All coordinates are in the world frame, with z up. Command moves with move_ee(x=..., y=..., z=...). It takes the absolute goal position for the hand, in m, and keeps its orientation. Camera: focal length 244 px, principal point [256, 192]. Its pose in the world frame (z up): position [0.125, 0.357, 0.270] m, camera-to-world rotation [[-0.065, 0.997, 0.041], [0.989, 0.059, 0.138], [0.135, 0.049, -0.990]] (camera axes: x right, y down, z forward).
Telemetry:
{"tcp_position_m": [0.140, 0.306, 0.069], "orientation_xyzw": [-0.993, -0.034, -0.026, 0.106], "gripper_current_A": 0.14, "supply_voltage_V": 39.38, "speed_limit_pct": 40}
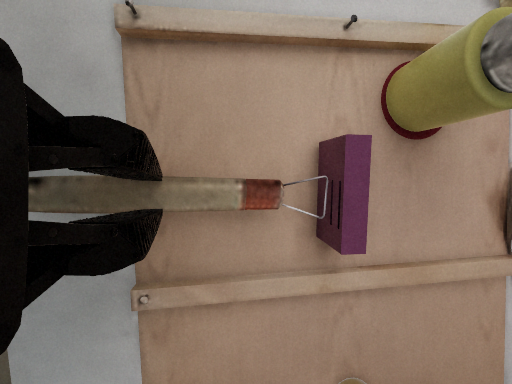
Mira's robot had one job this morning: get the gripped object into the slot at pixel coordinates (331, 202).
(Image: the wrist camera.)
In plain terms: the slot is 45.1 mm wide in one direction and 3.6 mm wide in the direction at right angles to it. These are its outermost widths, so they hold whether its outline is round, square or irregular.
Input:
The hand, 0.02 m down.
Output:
move_ee(x=0.140, y=0.306, z=0.049)

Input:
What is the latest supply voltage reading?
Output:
39.38 V
